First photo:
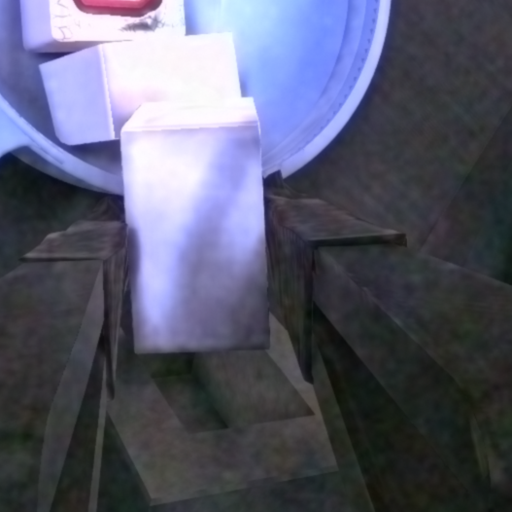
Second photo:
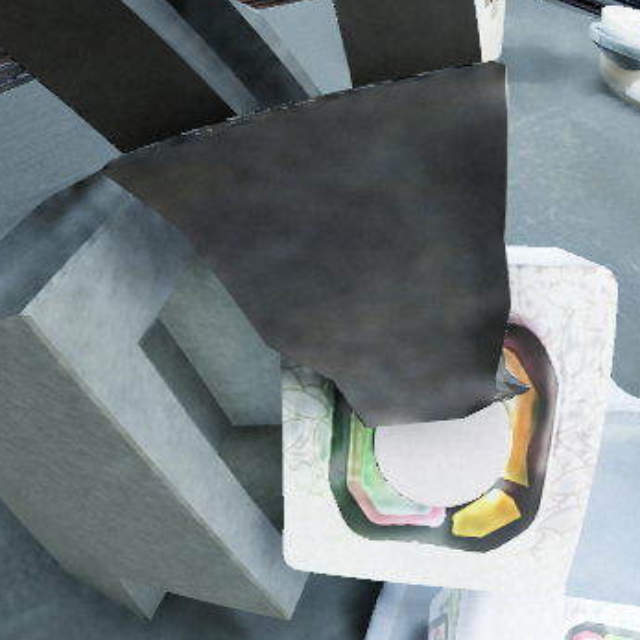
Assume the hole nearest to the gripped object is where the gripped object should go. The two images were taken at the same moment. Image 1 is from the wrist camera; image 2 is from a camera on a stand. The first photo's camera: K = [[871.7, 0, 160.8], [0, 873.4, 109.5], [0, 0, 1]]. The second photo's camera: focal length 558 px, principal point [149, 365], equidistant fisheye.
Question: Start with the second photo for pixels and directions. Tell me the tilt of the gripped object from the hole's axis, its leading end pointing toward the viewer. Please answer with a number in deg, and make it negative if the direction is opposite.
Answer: 17
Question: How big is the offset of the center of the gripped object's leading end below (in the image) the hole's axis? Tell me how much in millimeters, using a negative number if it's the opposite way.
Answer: 1
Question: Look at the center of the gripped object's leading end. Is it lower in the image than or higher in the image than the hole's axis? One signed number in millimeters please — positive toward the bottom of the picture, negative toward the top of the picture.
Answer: 1
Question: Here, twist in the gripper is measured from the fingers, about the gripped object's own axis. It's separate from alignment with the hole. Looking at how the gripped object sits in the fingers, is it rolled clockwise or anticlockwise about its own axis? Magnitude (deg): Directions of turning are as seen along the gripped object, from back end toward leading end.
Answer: 6° clockwise
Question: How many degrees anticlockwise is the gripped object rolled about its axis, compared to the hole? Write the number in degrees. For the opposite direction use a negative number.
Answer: -28
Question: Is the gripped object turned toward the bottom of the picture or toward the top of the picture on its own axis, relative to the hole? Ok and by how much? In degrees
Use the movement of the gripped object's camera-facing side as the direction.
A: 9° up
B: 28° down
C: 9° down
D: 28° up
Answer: D
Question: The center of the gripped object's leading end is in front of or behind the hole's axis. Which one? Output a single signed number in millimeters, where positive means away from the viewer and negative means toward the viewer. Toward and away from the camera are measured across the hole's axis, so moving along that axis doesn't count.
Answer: 1
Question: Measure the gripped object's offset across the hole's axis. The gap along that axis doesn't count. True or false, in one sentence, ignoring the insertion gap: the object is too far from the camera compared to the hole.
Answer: True, it is too far from the camera.
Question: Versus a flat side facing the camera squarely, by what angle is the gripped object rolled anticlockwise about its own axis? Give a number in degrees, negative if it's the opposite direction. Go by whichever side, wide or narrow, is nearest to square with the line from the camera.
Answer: 20
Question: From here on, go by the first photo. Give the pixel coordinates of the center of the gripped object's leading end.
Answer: [205, 313]
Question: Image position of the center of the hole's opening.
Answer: [200, 348]
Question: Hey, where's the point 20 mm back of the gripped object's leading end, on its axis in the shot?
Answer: [199, 205]
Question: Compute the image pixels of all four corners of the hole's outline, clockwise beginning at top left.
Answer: [99, 292], [211, 284], [317, 414], [185, 434]
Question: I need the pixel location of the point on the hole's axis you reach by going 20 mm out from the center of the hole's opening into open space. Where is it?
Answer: [221, 252]
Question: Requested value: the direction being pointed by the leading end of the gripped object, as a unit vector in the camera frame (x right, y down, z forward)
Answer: [0.06, 0.99, 0.12]
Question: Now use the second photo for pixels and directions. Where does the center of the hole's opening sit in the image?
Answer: [259, 392]
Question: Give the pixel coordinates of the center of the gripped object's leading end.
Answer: [303, 401]
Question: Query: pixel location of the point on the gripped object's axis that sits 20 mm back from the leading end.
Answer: [453, 408]
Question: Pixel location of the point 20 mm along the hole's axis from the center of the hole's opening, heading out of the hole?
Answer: [395, 383]
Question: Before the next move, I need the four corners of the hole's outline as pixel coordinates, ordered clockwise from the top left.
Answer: [223, 221], [335, 421], [286, 546], [135, 345]
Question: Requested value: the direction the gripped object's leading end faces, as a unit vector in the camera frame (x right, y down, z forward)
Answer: [-0.88, -0.03, 0.48]
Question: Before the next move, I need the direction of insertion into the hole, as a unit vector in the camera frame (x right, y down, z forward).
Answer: [-0.70, 0.08, 0.71]
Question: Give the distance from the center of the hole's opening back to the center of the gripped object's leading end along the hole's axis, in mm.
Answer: 6
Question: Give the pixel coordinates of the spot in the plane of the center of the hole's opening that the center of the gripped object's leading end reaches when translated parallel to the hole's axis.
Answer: [263, 403]
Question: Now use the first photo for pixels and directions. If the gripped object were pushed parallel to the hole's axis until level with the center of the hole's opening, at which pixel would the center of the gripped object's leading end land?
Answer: [198, 343]
